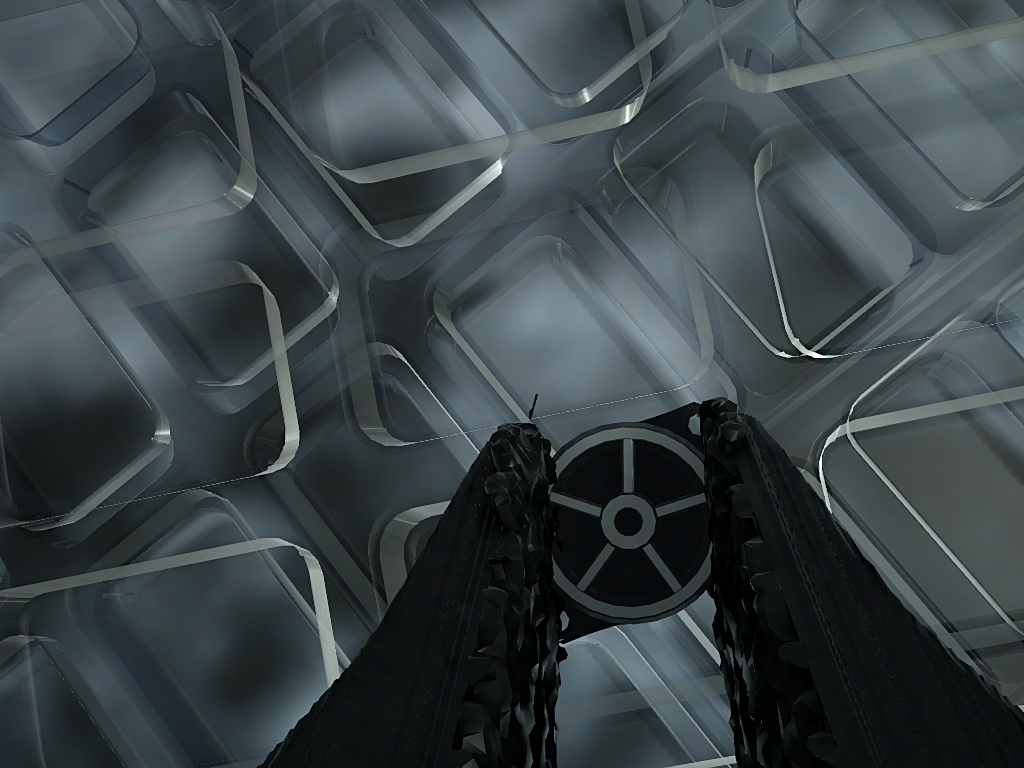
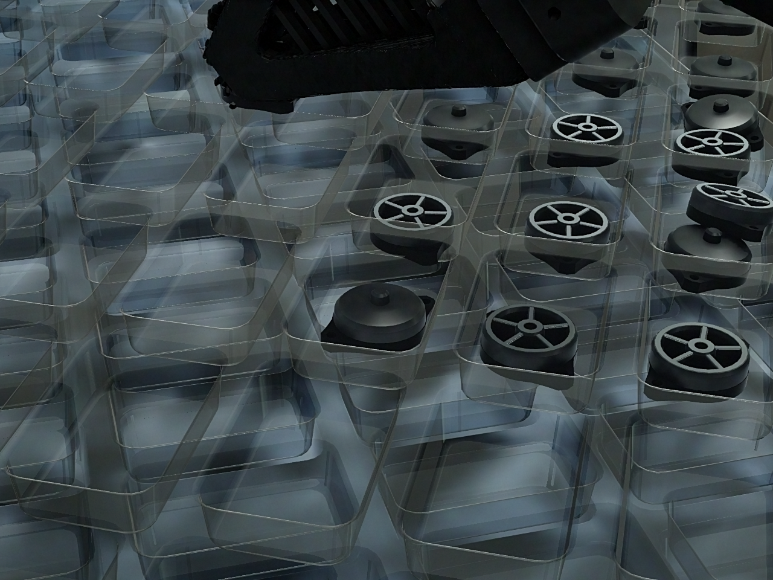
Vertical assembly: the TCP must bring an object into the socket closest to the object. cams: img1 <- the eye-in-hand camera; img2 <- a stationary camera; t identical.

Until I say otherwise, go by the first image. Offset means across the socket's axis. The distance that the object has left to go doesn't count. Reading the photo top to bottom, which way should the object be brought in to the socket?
Toward the bottom

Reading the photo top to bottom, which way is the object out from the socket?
Toward the top

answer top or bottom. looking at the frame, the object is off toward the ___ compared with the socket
top

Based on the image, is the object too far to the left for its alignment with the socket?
No

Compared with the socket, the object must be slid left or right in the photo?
Left

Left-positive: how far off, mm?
-6 mm
